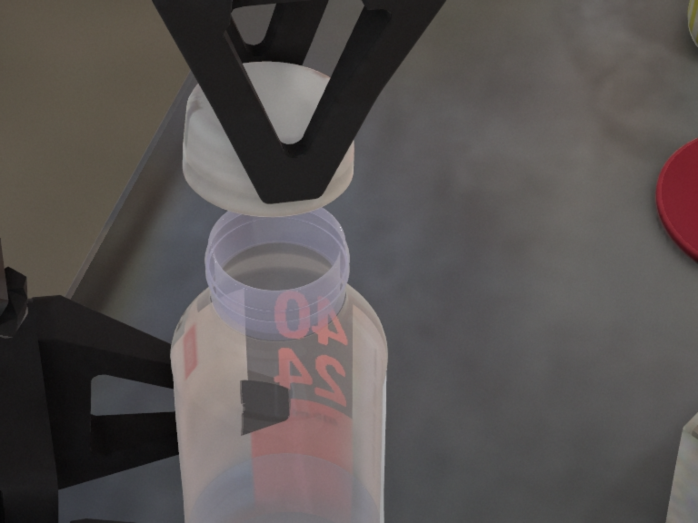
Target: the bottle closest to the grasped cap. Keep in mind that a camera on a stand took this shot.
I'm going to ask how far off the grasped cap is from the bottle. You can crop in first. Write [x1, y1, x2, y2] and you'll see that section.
[100, 0, 430, 330]
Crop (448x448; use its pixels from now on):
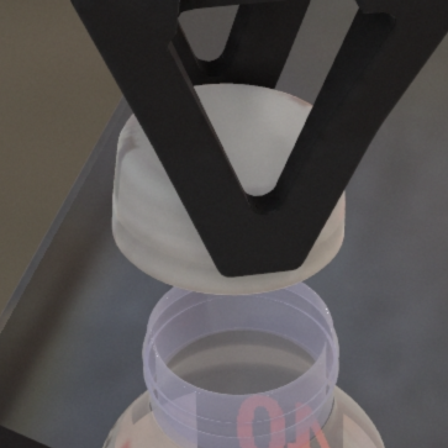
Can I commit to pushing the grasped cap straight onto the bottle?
Not yet. Swing the grasped cap's back end 3° to the left and 10° toward the viewer, pivoting on its lower end. Move the grasped cap 2 mm to the right and 3 mm toward the viewer. Then push it straight on.
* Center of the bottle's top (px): (240, 329)
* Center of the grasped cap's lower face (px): (228, 232)
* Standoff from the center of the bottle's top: 22 mm
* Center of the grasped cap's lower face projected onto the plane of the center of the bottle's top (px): (230, 319)
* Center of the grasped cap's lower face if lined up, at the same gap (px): (237, 242)
